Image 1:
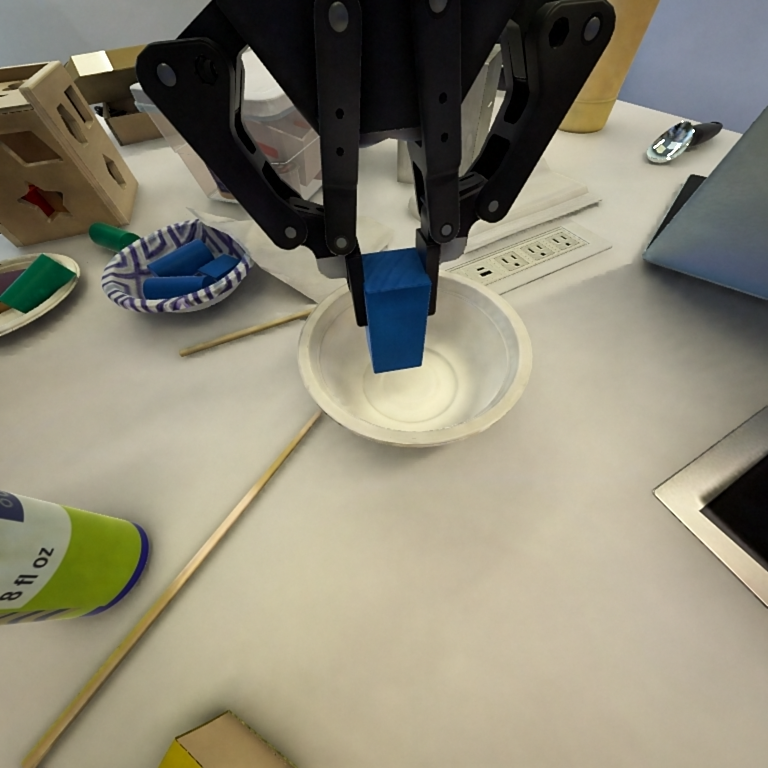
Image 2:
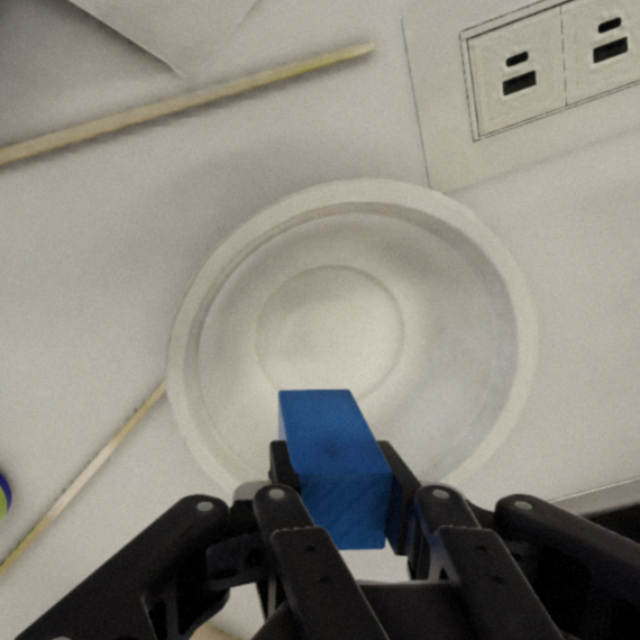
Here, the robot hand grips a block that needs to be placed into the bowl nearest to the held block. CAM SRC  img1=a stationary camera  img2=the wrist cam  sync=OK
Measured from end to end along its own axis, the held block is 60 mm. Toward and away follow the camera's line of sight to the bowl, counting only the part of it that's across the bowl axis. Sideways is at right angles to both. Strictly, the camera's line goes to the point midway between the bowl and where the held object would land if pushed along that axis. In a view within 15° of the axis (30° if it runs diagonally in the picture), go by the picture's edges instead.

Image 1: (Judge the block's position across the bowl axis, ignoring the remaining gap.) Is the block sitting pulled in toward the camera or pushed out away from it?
Pulled in toward the camera, 19.4 mm.

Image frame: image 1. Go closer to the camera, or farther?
Farther.

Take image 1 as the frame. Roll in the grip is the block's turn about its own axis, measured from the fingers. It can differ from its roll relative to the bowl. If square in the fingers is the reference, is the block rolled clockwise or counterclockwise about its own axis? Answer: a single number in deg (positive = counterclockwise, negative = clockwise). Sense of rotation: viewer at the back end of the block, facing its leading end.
0.8

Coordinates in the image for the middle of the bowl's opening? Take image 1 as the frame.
[412, 337]

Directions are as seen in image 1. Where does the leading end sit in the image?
[393, 352]

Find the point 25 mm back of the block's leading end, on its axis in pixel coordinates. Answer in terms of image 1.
[393, 323]

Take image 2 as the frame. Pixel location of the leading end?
[313, 421]

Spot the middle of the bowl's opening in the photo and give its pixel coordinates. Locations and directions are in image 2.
[350, 378]

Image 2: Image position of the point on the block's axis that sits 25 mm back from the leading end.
[322, 452]

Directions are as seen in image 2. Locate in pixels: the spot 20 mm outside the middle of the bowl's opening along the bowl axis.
[361, 398]

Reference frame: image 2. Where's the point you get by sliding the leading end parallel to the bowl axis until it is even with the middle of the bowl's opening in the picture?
[310, 413]

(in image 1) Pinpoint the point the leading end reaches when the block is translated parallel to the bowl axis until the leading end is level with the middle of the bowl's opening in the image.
[393, 359]

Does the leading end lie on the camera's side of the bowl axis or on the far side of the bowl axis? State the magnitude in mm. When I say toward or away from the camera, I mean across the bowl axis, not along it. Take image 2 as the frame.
8.5 mm to the far side

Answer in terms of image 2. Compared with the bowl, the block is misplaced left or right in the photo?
Left

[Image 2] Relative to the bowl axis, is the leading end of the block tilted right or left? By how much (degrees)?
0.3° left
